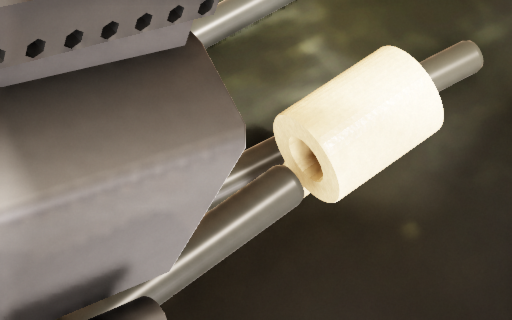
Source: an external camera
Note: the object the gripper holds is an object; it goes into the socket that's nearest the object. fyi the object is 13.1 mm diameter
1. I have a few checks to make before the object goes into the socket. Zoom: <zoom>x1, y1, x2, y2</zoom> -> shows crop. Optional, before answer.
<zoom>150, 50, 400, 300</zoom>
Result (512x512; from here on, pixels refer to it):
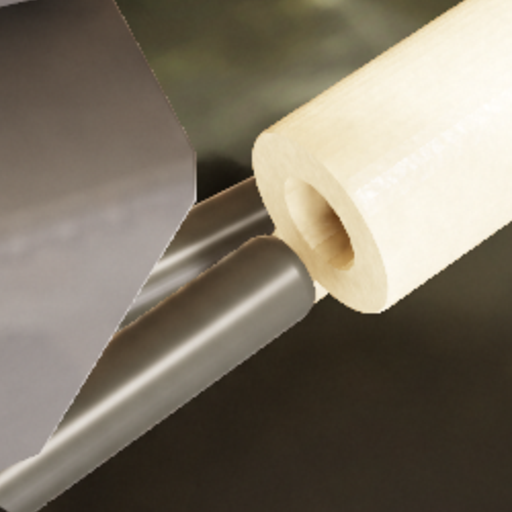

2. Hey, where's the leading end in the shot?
(289, 269)

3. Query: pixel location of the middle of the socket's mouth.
(318, 224)

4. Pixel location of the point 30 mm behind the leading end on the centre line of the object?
(122, 388)

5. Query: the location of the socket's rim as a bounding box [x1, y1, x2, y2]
[283, 177, 354, 270]

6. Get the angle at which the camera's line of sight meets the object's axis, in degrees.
68°

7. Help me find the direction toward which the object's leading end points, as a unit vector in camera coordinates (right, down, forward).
[0.77, -0.53, 0.36]

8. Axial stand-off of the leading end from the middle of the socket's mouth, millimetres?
8.3 mm

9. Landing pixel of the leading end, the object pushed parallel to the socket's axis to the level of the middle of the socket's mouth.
(334, 238)

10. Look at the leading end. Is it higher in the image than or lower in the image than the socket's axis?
Lower

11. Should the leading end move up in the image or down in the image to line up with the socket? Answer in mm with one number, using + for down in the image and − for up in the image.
-3.0

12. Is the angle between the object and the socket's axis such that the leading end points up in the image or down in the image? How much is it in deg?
Up, 1°

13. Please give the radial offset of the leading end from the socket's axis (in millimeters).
3.5 mm
